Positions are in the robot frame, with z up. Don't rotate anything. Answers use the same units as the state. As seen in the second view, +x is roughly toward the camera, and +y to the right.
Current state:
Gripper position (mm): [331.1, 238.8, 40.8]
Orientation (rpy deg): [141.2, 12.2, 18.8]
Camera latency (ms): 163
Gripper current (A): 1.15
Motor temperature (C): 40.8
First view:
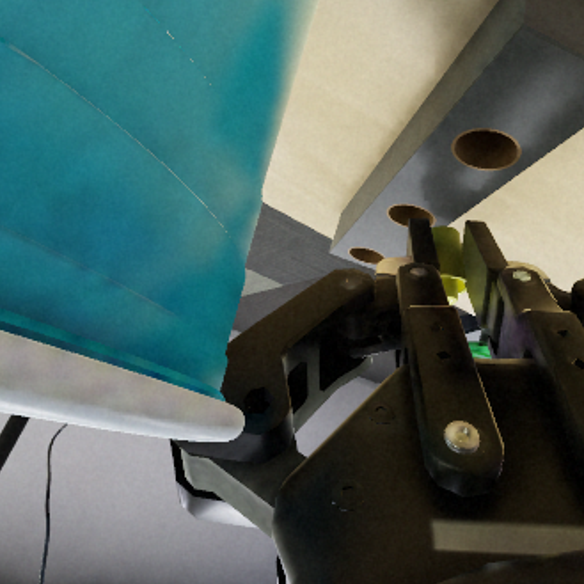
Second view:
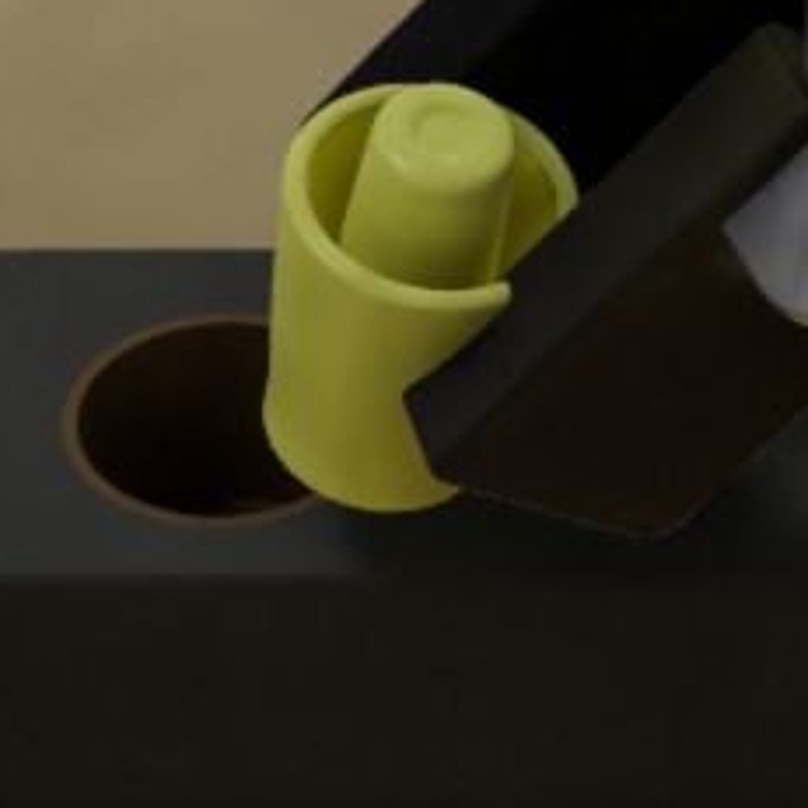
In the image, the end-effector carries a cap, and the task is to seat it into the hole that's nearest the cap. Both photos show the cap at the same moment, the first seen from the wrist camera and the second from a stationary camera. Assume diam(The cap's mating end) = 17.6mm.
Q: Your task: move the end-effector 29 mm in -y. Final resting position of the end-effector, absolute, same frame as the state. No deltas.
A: [331.1, 209.8, 40.8]

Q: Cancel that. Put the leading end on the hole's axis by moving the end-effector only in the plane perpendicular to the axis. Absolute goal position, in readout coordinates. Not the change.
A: [320.6, 228.1, 40.8]
